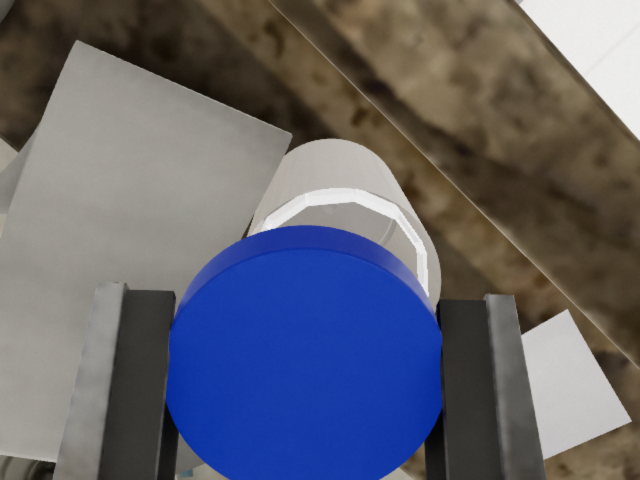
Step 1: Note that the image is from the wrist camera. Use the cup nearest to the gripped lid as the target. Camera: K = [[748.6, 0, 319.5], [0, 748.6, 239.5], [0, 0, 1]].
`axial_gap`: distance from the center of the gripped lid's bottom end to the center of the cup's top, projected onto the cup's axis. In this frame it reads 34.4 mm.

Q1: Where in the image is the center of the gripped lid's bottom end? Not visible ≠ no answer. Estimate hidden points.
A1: [305, 351]

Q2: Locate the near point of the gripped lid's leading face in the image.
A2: [297, 225]

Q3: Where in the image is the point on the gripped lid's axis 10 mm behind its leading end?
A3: [305, 381]

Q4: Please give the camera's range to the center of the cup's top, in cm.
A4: 16.1 cm

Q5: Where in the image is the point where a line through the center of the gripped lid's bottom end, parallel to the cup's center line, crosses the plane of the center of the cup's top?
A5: [305, 272]

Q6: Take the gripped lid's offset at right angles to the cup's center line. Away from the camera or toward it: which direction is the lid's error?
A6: Toward the camera.

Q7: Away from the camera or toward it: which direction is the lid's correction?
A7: Away from the camera.

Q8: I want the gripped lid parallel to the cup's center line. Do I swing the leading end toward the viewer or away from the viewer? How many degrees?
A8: Toward, 0.4°

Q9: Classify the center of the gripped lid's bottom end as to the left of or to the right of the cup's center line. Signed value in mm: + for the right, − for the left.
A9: -6.9

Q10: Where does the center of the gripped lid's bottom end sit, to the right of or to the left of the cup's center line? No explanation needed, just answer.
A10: Left

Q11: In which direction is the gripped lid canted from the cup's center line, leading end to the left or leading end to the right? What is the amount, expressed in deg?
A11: Right, 0.1°

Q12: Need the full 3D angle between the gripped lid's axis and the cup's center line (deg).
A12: 0.4°
